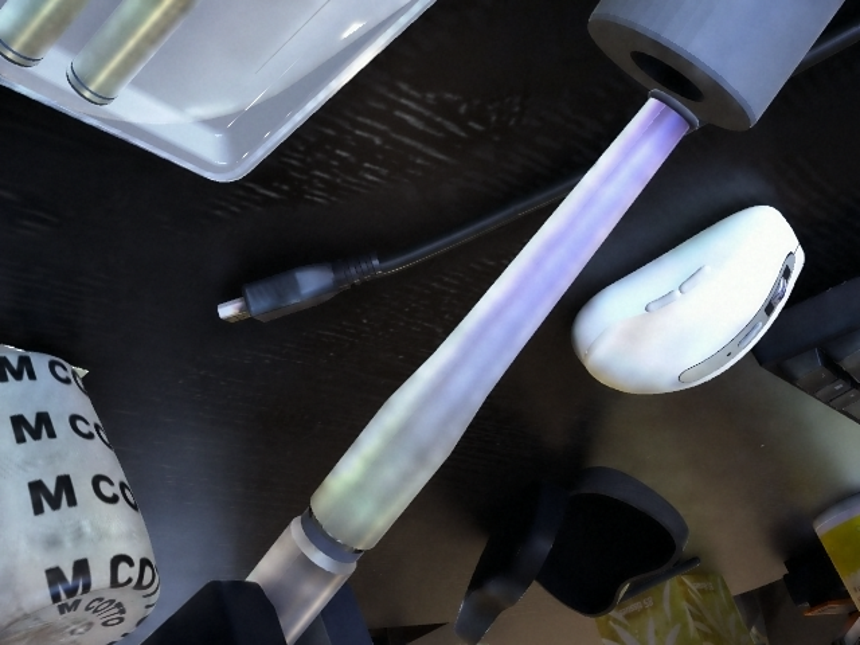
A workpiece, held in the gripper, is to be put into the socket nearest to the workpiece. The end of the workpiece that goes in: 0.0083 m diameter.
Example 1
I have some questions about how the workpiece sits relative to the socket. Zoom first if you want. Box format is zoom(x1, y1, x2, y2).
zoom(490, 30, 860, 400)
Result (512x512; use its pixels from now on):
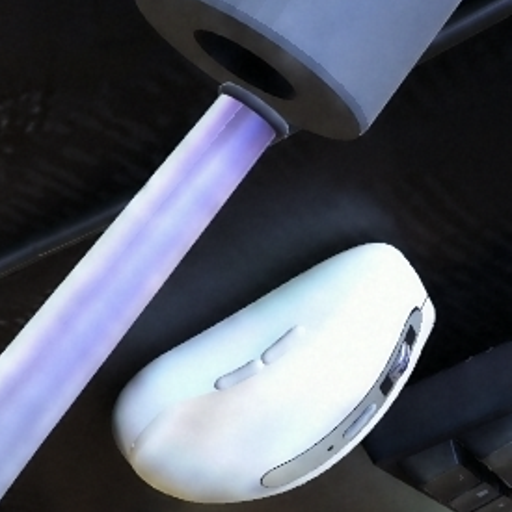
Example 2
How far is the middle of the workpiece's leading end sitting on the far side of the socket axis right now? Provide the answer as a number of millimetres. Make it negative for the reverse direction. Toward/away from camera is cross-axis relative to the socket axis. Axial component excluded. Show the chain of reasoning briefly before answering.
Leading end at (257, 106), socket at (244, 65)
Gap along the axis ≈ 4.0 mm
Pushed straight in, it lands at (289, 59)
Its miss has a component of 29.2 px nearer to the camera
Scale that way ≈ 3.22 px/mm
Offset = 29.2 / 3.22 = 9.1 mm
Final answer: -9.1
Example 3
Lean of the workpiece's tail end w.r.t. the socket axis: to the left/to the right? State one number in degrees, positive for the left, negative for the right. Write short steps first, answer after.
Leading end at (257, 106)
20 mm back along its center line: (85, 317)
If it were straight, that would be at (100, 328)
The difference has a component of 17.8 px to the left
At about 12.93 px/mm, that's 17.8 / 12.93 = 1.4 mm
Its tail end leans asin(1.4 / 20) = 4° that way, so its leading end points to the right
Final answer: 4
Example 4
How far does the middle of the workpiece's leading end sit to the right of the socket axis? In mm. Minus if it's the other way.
2.6
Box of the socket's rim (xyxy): [193, 29, 296, 100]
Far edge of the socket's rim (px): (237, 77)
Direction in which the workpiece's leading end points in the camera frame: [0.60, -0.77, -0.20]
